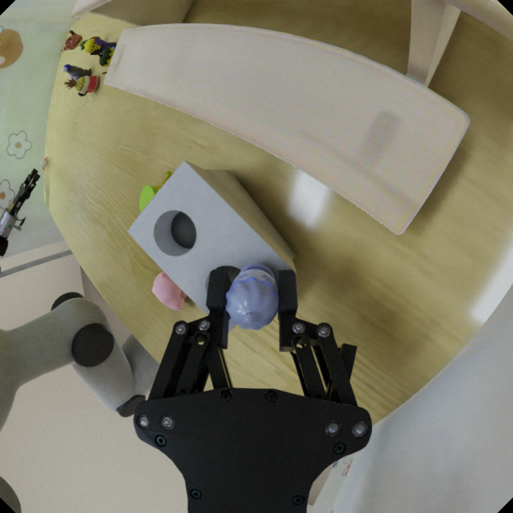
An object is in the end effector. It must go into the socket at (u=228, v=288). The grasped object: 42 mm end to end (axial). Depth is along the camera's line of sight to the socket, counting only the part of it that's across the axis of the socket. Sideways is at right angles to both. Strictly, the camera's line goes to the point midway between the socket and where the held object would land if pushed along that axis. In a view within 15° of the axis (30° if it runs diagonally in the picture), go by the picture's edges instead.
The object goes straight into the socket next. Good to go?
Not yet. Swing the object's rear end 3.4 degrees closer to the camera, pivoting on its leading end. Shift the object 12.8 mm left and 11.6 mm farther from the camera. Then slide it straight in.
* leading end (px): (256, 280)
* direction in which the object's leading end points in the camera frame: [0.07, -0.27, 0.96]
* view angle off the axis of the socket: 22.3 degrees
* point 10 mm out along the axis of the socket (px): (224, 294)
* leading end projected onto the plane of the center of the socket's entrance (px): (256, 279)
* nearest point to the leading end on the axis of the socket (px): (227, 290)
